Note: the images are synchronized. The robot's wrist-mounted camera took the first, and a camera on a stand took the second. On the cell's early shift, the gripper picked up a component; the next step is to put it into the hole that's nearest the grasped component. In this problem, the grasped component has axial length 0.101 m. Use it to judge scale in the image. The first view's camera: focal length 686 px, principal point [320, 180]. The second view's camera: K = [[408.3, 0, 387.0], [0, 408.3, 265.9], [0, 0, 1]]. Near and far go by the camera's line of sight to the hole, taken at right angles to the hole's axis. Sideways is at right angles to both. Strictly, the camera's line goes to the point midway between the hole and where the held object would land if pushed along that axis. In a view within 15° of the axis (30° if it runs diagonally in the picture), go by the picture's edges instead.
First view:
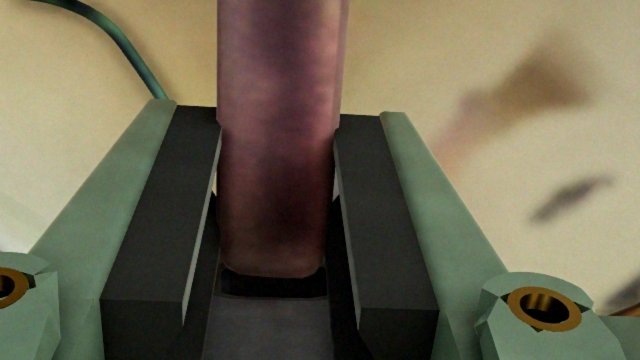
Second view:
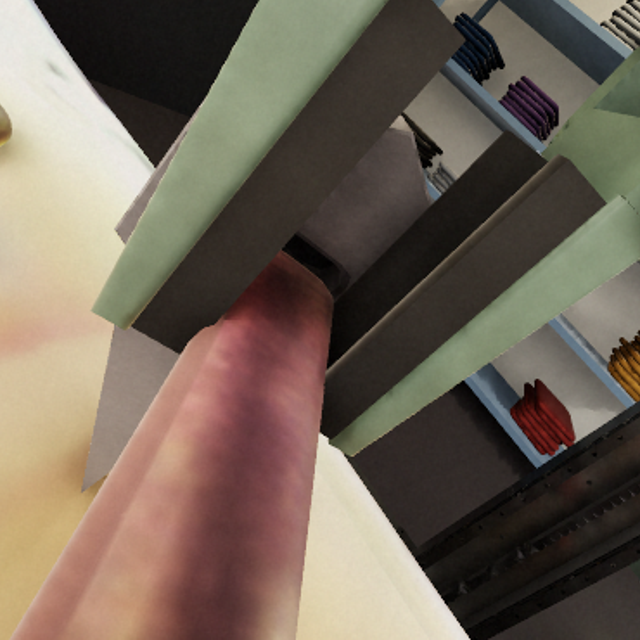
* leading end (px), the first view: [275, 270]
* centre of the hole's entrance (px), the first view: [276, 280]
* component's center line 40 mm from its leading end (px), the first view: [283, 36]
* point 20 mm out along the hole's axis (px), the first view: [281, 171]
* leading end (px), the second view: [287, 272]
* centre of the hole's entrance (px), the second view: [294, 262]
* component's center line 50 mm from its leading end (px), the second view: [196, 558]
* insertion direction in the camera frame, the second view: [-0.06, -0.46, 0.88]
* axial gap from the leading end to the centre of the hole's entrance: 0.3 mm
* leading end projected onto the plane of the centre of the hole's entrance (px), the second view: [287, 272]
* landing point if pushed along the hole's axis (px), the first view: [275, 271]
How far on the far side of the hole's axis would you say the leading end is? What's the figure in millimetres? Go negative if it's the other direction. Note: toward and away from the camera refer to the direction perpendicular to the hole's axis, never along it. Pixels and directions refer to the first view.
2.6
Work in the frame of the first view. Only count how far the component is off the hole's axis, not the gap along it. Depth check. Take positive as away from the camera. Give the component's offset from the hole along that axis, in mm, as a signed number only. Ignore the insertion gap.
+2.6
